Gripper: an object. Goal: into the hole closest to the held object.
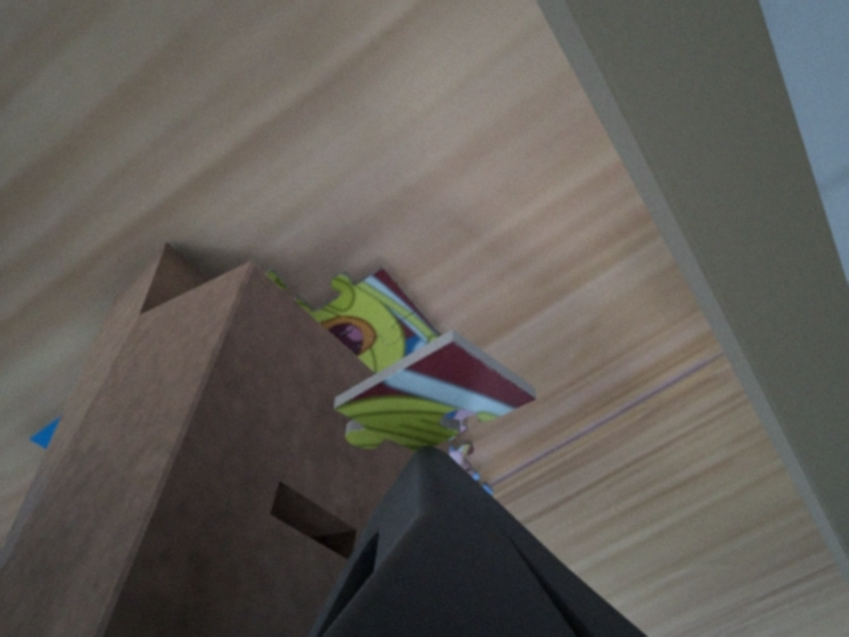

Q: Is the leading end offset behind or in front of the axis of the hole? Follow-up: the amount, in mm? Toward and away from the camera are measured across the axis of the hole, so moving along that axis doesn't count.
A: in front, 5.9 mm
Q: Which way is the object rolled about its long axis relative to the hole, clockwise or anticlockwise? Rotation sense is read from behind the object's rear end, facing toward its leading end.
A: anticlockwise
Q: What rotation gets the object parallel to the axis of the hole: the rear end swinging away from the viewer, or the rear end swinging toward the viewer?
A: away
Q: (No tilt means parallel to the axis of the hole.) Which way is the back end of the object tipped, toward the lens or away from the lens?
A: Toward the lens
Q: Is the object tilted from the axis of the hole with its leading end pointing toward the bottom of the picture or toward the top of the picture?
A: down
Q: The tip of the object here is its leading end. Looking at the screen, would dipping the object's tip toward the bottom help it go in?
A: No
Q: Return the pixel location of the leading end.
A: (353, 439)
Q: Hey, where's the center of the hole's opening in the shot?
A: (316, 522)
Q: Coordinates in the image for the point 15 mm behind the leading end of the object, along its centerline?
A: (433, 398)
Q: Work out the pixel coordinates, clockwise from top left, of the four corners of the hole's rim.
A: (279, 480), (356, 529), (351, 561), (270, 514)
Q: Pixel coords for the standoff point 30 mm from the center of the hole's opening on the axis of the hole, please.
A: (489, 491)
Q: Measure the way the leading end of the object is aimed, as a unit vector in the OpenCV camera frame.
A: [-0.72, 0.44, 0.54]
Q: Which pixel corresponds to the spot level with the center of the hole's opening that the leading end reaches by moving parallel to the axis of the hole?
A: (277, 459)
